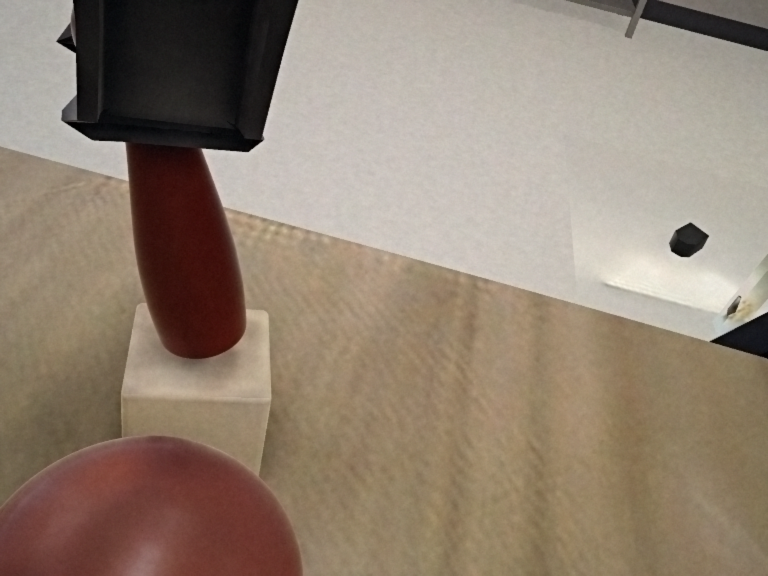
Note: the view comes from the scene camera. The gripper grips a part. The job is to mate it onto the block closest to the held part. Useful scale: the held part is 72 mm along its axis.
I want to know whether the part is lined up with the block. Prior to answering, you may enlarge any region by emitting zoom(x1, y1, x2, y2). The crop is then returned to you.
zoom(0, 100, 440, 540)
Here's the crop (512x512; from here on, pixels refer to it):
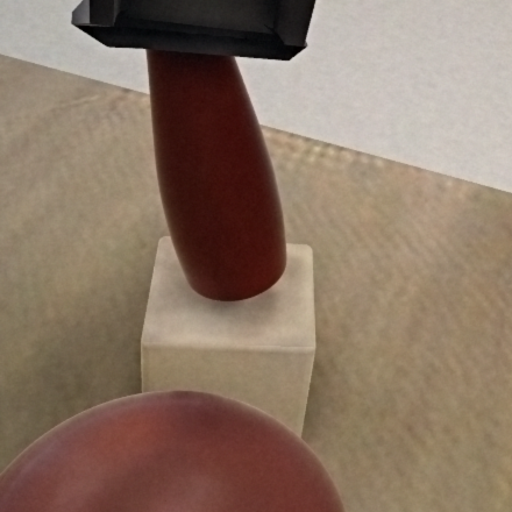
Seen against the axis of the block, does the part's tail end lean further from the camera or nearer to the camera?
Nearer
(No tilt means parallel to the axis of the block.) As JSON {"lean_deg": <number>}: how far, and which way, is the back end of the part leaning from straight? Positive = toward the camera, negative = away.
{"lean_deg": 2}
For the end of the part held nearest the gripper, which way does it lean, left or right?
left
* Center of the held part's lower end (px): (237, 268)
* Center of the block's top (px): (234, 286)
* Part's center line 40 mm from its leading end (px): (193, 73)
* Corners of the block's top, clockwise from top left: (159, 232), (313, 241), (317, 346), (139, 340)
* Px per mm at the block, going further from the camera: 3.7
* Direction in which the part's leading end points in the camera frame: [0.00, 0.76, 0.65]
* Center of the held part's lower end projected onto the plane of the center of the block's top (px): (235, 288)
